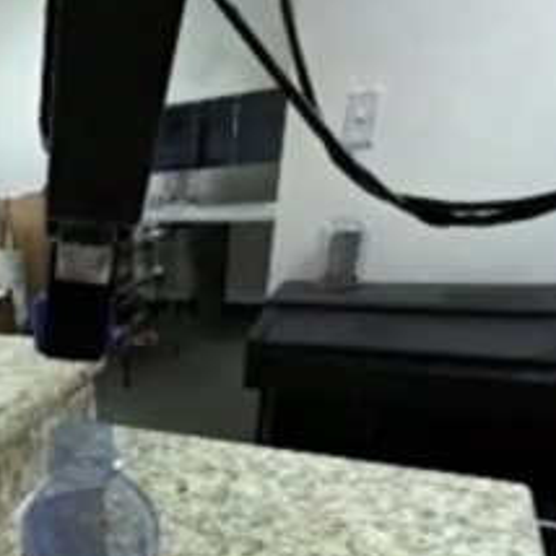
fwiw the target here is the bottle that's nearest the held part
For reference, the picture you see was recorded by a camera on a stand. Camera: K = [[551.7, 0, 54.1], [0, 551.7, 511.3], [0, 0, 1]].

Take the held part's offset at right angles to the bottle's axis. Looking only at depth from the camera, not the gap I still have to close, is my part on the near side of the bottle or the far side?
It's on the far side.
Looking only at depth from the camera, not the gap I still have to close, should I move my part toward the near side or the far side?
Toward the near side.
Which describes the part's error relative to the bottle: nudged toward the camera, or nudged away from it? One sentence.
It's nudged away from the camera.
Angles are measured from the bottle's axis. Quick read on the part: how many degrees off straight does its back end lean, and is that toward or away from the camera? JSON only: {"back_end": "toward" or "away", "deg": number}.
{"back_end": "away", "deg": 4}
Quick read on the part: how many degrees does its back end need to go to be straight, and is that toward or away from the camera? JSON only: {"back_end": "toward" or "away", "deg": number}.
{"back_end": "toward", "deg": 4}
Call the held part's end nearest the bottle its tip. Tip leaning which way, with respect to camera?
Toward the camera.
